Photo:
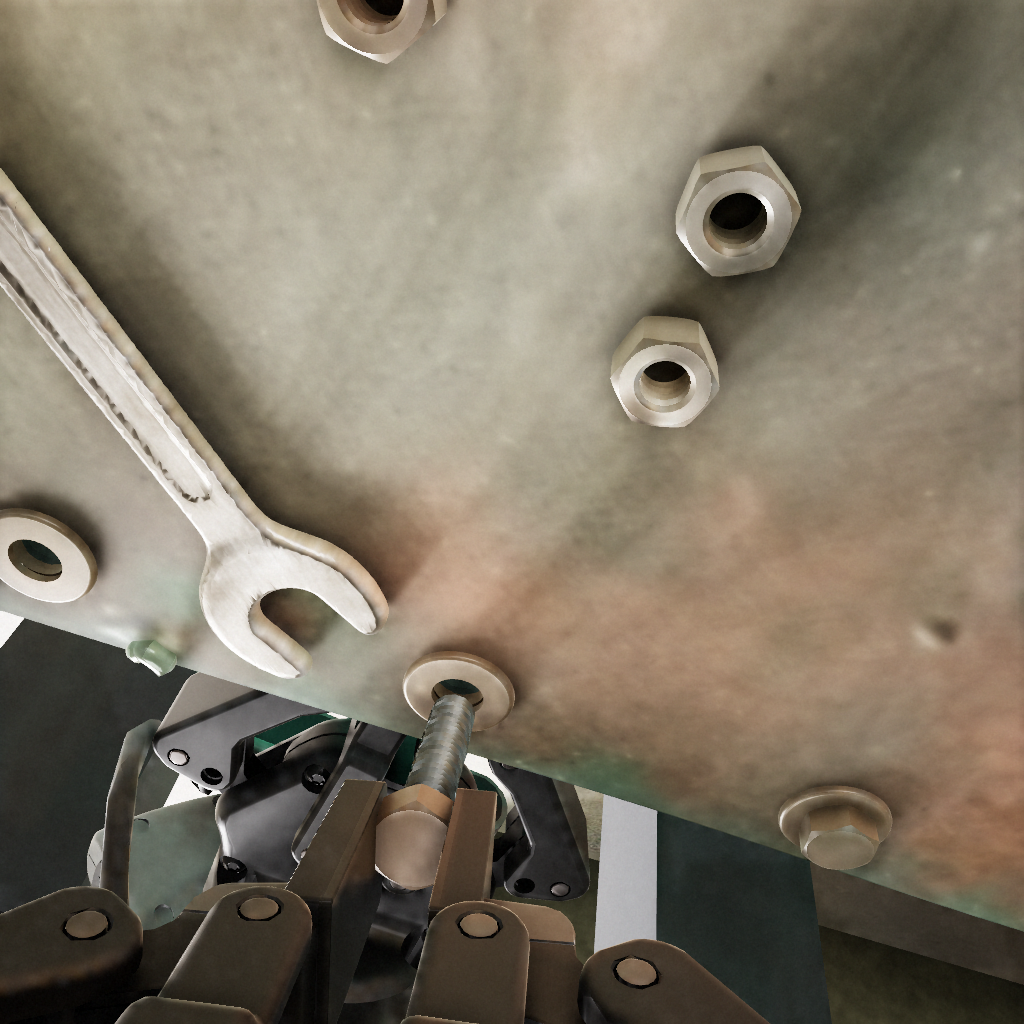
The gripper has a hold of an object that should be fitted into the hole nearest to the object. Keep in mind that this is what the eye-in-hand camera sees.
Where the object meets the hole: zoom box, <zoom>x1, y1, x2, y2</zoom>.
<zoom>340, 610, 650, 920</zoom>
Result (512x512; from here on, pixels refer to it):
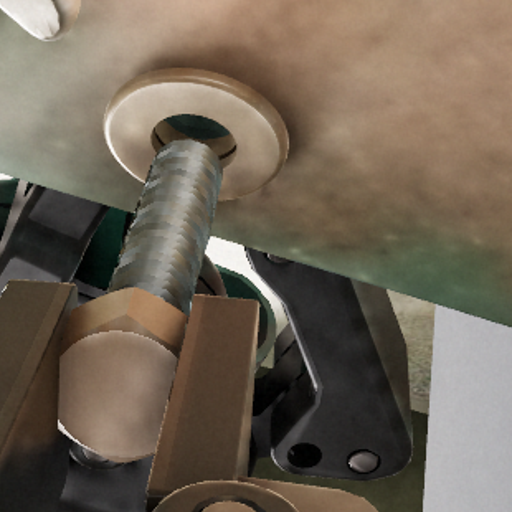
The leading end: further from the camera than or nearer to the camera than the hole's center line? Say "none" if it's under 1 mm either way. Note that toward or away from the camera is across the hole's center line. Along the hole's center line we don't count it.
none
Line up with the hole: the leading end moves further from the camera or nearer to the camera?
Further
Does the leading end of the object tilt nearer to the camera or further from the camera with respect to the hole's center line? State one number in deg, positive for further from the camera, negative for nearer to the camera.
22.0
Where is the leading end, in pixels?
x=187, y=169
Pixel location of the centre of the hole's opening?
x=194, y=142
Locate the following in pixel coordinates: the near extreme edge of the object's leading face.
x=195, y=137
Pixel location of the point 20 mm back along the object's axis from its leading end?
x=163, y=252
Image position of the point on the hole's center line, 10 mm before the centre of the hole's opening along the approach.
x=179, y=204
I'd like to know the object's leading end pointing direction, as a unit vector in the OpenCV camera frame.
[0.08, -0.26, 0.96]
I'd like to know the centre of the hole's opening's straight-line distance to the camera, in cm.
20.2 cm
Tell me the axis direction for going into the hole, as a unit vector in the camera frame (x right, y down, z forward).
[0.13, -0.60, 0.79]
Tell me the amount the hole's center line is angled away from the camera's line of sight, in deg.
49.2
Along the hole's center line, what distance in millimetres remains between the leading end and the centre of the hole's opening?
5 mm
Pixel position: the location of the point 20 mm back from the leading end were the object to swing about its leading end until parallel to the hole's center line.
x=156, y=303
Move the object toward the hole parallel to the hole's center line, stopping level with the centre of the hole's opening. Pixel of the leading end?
x=194, y=139
